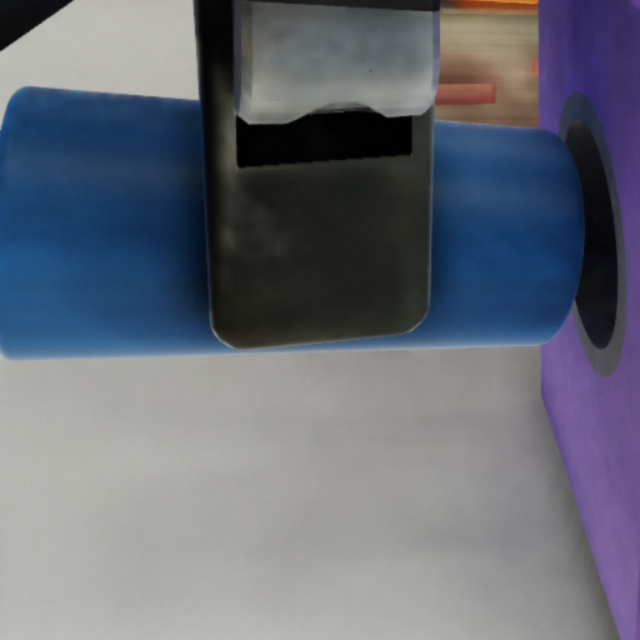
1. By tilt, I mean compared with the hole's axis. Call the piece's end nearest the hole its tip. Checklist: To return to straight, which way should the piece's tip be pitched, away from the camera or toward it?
The tip should be pitched 11° toward the camera.

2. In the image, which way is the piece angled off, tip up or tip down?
Tip down

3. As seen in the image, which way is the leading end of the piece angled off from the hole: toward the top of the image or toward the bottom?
bottom
